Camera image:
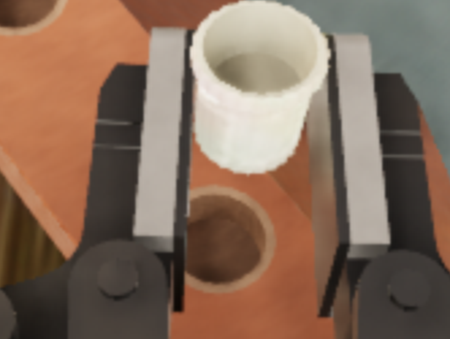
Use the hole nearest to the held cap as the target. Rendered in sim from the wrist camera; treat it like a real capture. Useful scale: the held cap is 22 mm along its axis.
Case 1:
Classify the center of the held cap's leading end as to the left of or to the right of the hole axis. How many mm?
3.0 mm right

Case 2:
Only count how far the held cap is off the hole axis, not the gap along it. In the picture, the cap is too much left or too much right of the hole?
Too much right

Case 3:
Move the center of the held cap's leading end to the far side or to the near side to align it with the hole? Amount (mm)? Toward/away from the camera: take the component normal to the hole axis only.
4.2 mm to the near side

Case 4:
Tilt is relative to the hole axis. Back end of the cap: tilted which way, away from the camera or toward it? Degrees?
Away from the camera, 9°

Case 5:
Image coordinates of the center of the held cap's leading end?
x=245, y=136

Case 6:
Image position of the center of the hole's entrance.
x=216, y=238

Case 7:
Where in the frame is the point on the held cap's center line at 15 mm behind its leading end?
x=252, y=77

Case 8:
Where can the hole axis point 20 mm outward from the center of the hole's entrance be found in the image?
x=221, y=195

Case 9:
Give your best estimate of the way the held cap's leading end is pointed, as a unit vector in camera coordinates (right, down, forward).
[-0.03, 0.58, 0.82]

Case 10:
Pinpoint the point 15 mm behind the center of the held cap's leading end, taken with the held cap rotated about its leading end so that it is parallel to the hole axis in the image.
x=252, y=91

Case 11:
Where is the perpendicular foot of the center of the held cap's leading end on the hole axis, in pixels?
x=224, y=158

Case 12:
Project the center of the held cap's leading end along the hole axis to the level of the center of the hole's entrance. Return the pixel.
x=235, y=219
